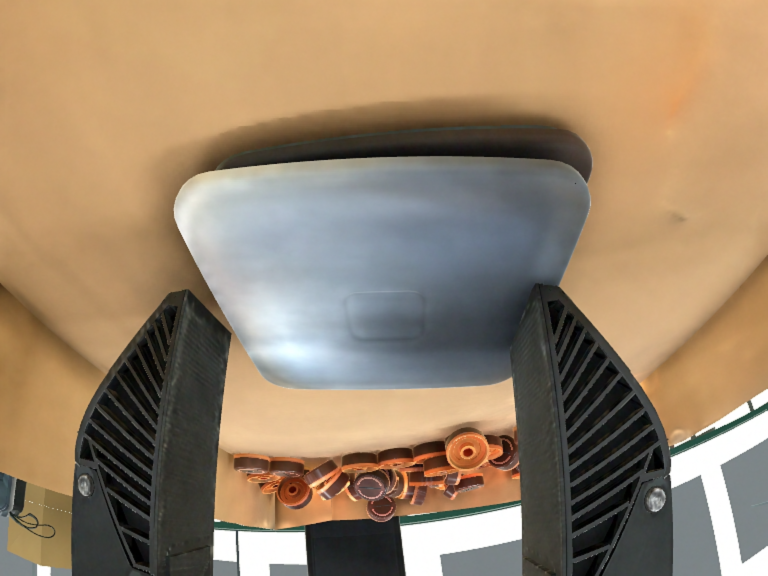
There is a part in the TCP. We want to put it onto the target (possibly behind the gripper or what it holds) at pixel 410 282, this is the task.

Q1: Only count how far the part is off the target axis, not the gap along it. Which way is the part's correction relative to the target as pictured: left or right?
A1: Right
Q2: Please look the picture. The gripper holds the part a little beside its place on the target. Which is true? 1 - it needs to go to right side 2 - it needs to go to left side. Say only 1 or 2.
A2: 1
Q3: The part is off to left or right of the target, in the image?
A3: Left
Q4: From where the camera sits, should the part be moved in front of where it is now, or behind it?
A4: behind
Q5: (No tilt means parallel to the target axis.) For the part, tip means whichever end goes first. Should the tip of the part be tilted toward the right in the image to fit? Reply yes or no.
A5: no
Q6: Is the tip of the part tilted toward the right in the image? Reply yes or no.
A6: yes
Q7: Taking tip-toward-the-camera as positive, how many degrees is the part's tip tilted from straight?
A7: -5 degrees
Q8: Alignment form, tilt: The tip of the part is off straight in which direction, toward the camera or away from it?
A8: The tip is off straight by 5° away from the camera.
